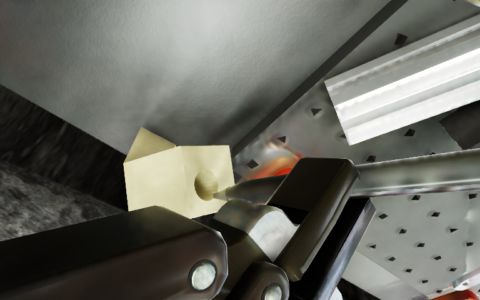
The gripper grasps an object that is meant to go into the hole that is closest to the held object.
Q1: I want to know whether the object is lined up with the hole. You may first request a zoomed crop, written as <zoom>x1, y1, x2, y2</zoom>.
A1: <zoom>170, 120, 280, 230</zoom>
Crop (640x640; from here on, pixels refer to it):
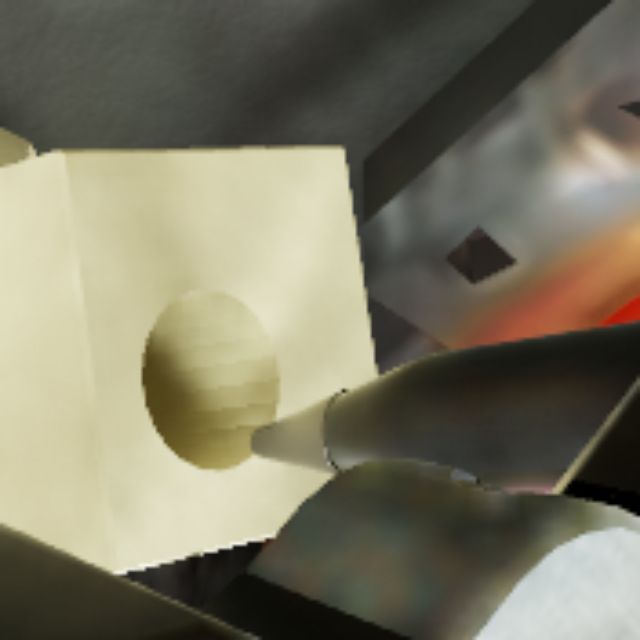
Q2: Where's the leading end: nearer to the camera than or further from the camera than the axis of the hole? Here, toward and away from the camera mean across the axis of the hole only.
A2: further
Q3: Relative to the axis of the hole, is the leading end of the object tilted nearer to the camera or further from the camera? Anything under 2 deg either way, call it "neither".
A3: neither
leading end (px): [260, 443]
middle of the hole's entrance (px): [213, 379]
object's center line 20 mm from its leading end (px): [457, 423]
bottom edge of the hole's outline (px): [224, 470]
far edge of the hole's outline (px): [279, 371]
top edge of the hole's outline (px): [202, 289]
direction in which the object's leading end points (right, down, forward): [-0.73, 0.17, 0.66]
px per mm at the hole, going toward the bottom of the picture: 13.1
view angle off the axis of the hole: 41 deg
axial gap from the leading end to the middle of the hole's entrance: 2.2 mm
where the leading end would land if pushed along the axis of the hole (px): [240, 445]
